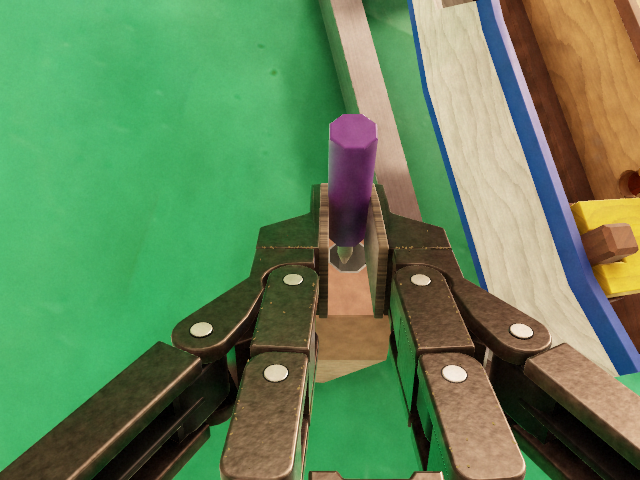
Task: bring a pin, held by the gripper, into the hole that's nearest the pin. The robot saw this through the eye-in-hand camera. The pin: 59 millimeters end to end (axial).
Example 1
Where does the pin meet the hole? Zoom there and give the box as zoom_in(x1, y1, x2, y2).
zoom_in(240, 160, 450, 370)
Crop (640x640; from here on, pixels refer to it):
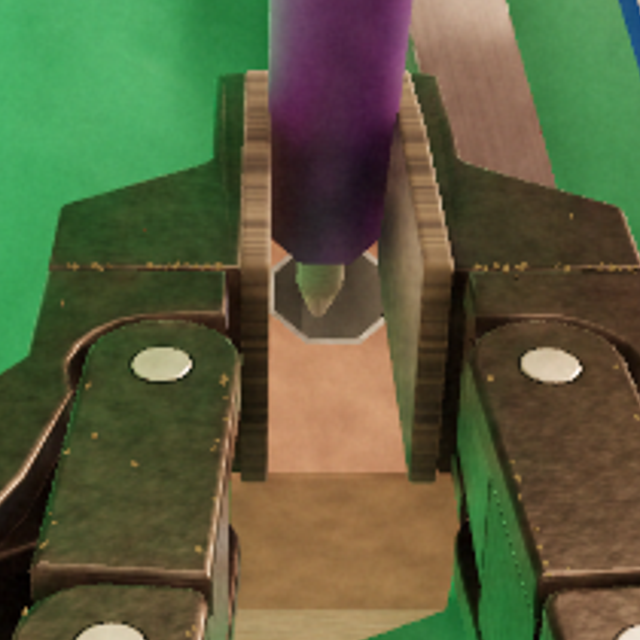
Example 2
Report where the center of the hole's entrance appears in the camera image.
[331, 292]
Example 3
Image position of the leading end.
[317, 309]
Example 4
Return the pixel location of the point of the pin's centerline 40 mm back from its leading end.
[334, 65]
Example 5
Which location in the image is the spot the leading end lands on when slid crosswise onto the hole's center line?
[336, 226]
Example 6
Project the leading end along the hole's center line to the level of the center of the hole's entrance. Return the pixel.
[313, 373]
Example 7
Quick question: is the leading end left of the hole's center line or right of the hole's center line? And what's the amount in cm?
Left, 0.1 cm
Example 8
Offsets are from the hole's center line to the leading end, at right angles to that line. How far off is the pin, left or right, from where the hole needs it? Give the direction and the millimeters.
1 mm left
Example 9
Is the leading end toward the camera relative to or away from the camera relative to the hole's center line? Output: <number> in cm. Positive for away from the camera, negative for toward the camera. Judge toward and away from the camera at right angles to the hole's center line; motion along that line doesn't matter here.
-1.1
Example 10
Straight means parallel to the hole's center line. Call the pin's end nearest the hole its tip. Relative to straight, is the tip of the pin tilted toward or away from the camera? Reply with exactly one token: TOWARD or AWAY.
AWAY
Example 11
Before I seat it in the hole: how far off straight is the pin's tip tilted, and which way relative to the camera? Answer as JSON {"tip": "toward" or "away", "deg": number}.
{"tip": "away", "deg": 5}
